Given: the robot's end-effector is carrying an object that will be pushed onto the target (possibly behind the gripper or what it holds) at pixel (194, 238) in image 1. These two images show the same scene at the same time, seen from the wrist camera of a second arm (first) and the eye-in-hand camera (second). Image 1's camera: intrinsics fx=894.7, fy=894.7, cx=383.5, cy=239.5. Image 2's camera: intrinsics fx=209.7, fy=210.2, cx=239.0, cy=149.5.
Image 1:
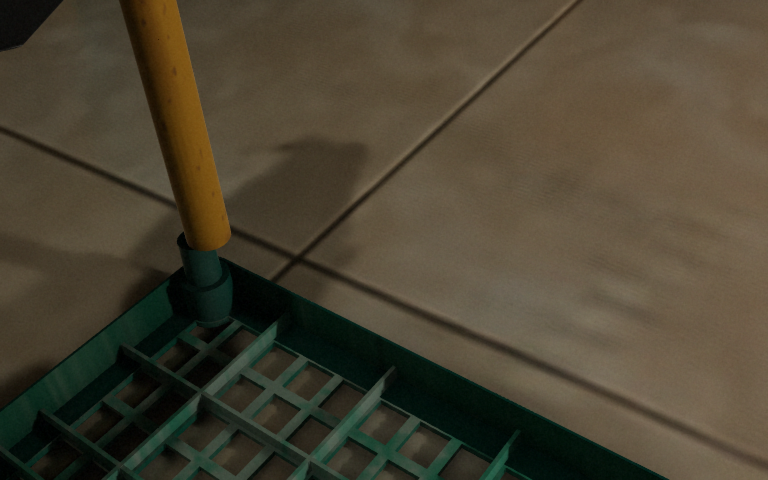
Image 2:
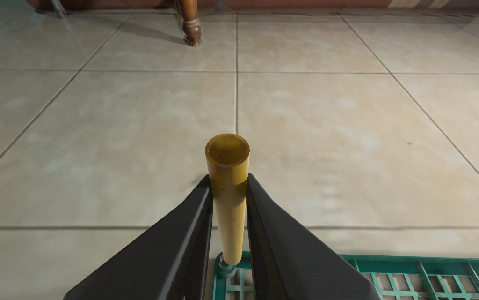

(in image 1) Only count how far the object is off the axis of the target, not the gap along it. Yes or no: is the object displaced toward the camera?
Yes
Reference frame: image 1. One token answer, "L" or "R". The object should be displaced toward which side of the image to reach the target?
L
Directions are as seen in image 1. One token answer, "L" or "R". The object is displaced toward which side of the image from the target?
R
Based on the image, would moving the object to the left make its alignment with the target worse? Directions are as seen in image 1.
No
